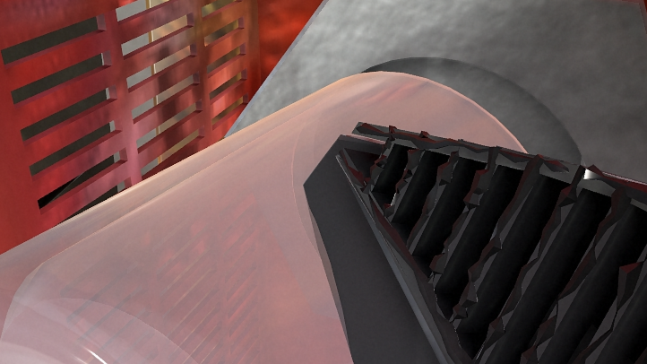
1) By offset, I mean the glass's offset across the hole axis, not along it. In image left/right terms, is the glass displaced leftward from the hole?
Yes
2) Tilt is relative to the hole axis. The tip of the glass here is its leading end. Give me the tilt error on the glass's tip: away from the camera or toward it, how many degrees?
Away from the camera, 7.1°
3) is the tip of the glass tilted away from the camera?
yes
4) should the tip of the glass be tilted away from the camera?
no
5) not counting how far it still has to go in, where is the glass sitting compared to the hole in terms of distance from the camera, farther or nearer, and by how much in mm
nearer, 0.7 mm
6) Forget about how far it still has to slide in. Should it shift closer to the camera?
No
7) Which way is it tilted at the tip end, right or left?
right
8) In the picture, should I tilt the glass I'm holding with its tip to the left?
Yes
